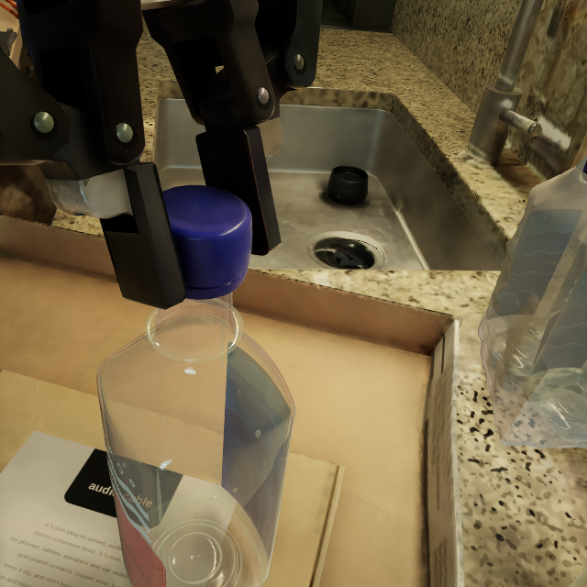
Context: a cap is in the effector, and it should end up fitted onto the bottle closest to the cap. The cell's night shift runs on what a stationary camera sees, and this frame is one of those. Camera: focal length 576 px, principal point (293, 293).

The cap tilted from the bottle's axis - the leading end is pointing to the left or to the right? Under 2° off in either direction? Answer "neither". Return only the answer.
Left
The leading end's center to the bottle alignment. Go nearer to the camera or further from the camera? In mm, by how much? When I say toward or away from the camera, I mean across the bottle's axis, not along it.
0.5 mm further
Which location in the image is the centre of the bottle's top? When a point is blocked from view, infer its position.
(195, 281)
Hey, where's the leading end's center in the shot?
(197, 269)
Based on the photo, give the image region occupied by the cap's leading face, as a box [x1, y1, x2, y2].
[146, 242, 246, 301]
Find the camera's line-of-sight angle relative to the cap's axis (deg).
54
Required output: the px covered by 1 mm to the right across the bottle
3.3
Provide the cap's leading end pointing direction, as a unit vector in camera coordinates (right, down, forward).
[-0.15, 0.78, 0.61]
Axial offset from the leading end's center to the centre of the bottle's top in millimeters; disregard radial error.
4.7 mm
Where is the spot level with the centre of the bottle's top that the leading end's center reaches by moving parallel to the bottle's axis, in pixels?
(197, 282)
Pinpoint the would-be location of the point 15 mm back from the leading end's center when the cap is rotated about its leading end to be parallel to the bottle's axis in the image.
(197, 227)
